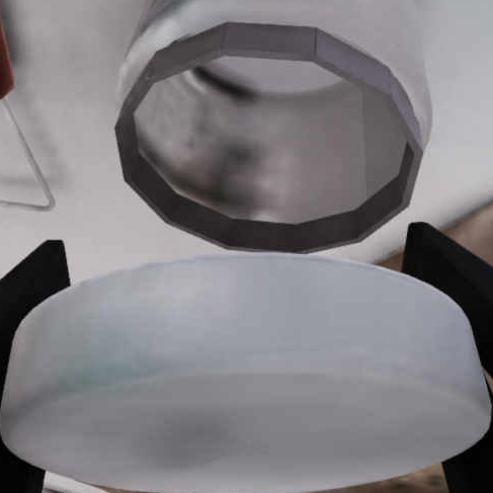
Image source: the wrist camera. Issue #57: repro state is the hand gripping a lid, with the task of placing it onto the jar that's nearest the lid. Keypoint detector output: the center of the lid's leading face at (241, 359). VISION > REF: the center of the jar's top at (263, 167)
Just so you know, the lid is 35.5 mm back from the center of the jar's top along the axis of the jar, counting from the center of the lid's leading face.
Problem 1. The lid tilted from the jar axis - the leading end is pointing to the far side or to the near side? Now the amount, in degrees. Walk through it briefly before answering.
Leading end at (241, 359)
10 mm back along its center line: (244, 441)
If it were straight, that would be at (233, 437)
The difference has a component of 2.9 px to the far side
At about 3.04 px/mm, that's 2.9 / 3.04 = 1.0 mm
Its tail end leans asin(1.0 / 10) = 6° that way, so its leading end points to the near side
Answer: near side, 6 degrees
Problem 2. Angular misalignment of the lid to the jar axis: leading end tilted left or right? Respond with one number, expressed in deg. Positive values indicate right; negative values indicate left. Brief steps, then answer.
Leading end at (241, 359)
10 mm back along its center line: (244, 441)
If it were straight, that would be at (233, 437)
The difference has a component of 11.9 px right
At about 7.99 px/mm, that's 11.9 / 7.99 = 1.5 mm
Its tail end leans asin(1.5 / 10) = 9° that way, so its leading end points left
Answer: -9
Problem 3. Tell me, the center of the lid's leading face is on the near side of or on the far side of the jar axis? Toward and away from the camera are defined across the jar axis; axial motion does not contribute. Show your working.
Leading end at (241, 359), jar at (263, 167)
Gap along the axis ≈ 35.5 mm
Pushed straight on, it lands at (263, 165)
Its miss has a component of 2.7 px to the near side
Scale that way ≈ 3.74 px/mm
Offset = 2.7 / 3.74 = 0.7 mm
Answer: near side
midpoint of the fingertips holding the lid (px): (234, 259)
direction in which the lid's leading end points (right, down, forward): [-0.02, -0.74, 0.68]
